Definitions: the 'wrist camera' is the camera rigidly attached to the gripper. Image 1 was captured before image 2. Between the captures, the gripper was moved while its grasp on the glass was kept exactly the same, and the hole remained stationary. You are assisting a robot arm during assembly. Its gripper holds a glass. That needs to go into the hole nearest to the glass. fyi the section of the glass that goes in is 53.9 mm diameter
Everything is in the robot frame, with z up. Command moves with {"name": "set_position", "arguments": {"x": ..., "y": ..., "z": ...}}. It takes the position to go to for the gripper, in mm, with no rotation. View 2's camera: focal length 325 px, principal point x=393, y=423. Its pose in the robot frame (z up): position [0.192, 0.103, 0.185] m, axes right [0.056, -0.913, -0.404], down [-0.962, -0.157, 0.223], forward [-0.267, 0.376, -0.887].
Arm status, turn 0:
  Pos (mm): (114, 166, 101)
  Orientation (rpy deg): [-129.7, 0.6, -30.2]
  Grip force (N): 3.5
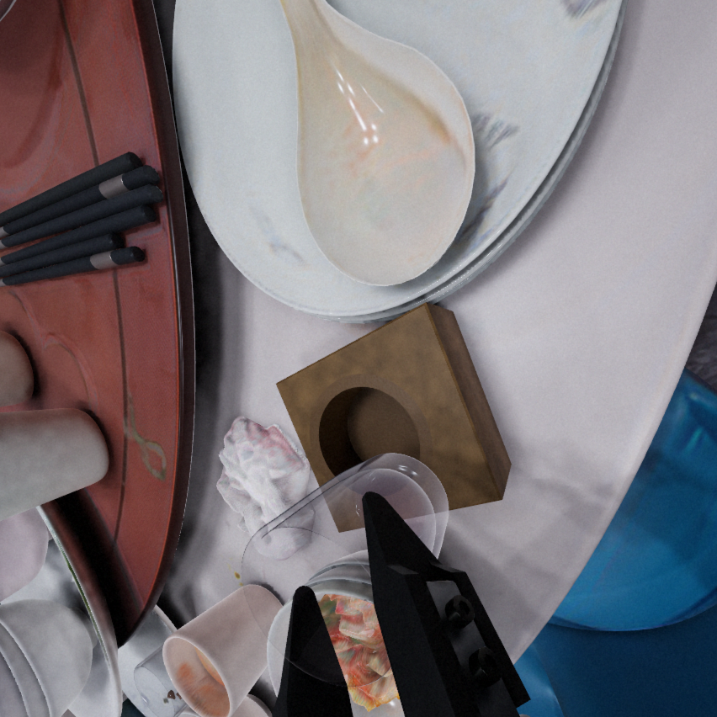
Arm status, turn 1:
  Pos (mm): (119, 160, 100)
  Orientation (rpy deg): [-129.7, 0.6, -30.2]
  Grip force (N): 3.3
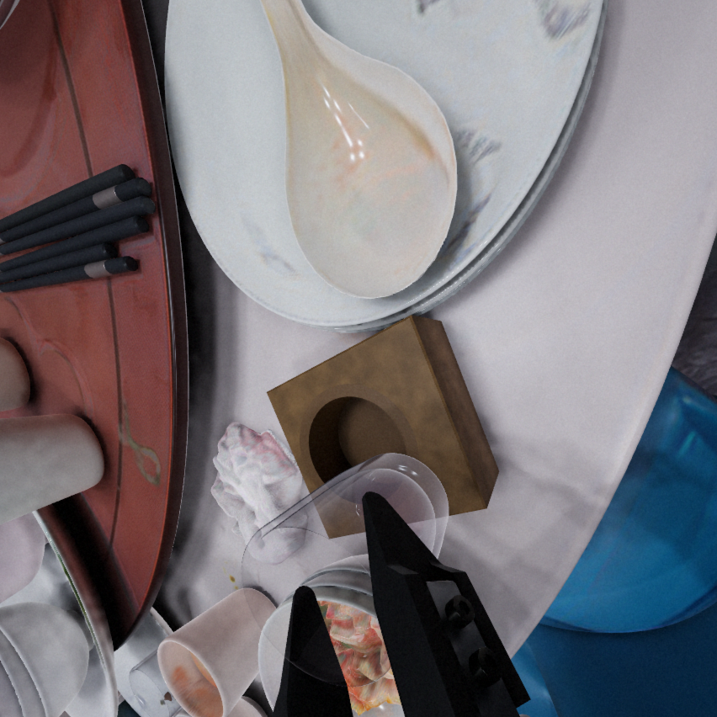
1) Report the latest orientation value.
[-129.7, 0.6, -30.2]
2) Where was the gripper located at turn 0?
(114, 166, 101)
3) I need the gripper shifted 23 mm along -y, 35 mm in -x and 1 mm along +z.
{"name": "set_position", "arguments": {"x": 84, "y": 137, "z": 101}}
